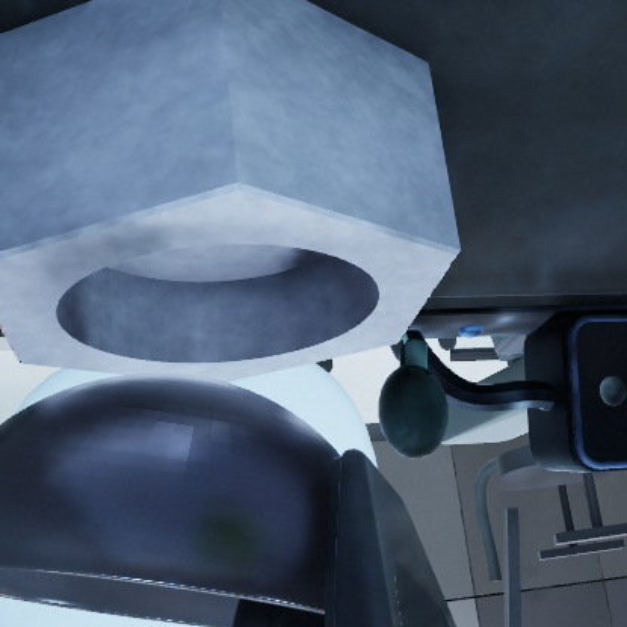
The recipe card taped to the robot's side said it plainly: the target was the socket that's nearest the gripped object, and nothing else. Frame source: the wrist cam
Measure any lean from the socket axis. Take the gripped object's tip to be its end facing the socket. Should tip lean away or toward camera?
toward

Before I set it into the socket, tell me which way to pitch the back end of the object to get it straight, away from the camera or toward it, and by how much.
Away from the camera by 2°
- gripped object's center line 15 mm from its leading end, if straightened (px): [212, 508]

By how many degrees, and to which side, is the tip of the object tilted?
14° to the right

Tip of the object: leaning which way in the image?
Right
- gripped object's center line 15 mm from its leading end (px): [178, 507]

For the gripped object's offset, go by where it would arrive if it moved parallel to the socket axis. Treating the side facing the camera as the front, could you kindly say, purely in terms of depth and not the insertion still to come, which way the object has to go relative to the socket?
Toward the back

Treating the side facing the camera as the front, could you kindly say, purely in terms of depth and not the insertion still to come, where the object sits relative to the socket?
In front of it
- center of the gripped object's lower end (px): [202, 386]
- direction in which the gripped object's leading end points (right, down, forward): [0.11, -0.93, 0.35]
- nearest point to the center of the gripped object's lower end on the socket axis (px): [234, 431]
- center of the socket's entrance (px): [224, 313]
